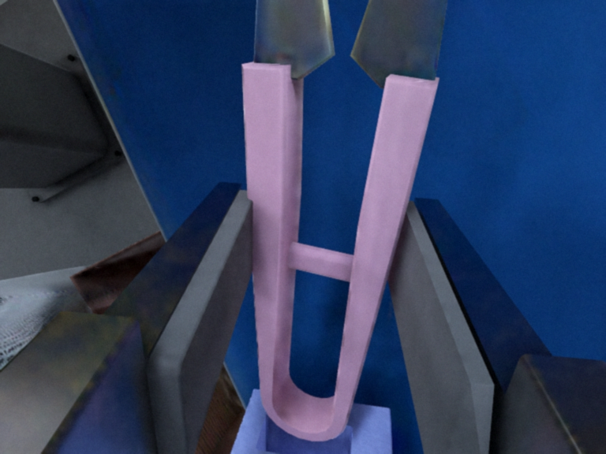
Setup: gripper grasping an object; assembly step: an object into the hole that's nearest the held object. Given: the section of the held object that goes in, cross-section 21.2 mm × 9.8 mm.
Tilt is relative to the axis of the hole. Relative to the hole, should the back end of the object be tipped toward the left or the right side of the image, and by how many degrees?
Toward the left side, 2 degrees
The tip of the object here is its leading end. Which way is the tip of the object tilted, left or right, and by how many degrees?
Left, 2 degrees
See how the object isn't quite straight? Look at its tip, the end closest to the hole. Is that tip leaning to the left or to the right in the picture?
Left
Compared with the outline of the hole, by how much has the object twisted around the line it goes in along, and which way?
Clockwise, 9°.
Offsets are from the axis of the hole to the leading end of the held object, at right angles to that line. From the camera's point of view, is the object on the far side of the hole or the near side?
The near side
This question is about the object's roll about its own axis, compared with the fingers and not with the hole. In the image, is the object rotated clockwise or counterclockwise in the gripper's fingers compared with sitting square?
clockwise
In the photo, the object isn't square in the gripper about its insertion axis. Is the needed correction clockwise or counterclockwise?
Counterclockwise
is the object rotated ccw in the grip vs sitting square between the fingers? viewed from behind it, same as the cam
no
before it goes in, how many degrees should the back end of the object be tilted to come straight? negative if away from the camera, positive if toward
-5°
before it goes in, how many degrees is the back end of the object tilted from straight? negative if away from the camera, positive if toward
+5°
